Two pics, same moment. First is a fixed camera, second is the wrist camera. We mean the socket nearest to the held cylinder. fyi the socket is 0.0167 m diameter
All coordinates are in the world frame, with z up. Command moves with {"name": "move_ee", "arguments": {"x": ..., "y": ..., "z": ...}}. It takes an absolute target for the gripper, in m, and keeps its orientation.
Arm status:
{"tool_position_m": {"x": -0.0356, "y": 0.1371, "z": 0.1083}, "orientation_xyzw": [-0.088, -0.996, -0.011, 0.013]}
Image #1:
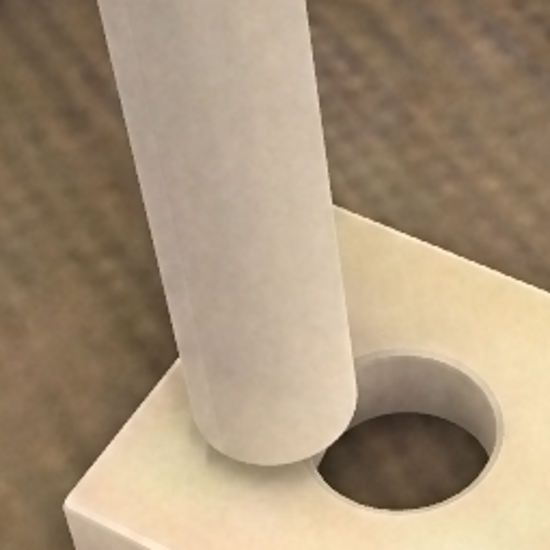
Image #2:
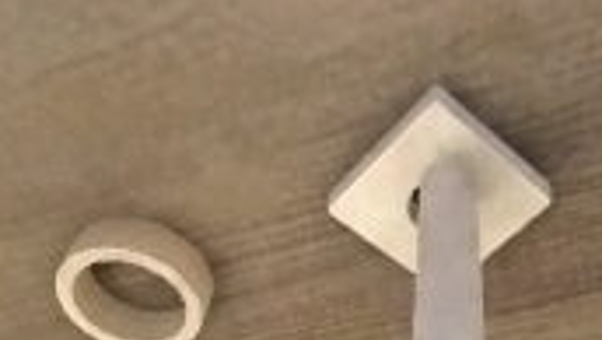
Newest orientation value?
[-0.088, -0.996, -0.011, 0.013]
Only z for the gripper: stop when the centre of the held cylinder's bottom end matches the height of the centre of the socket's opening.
{"name": "move_ee", "arguments": {"x": -0.0356, "y": 0.1371, "z": 0.1039}}
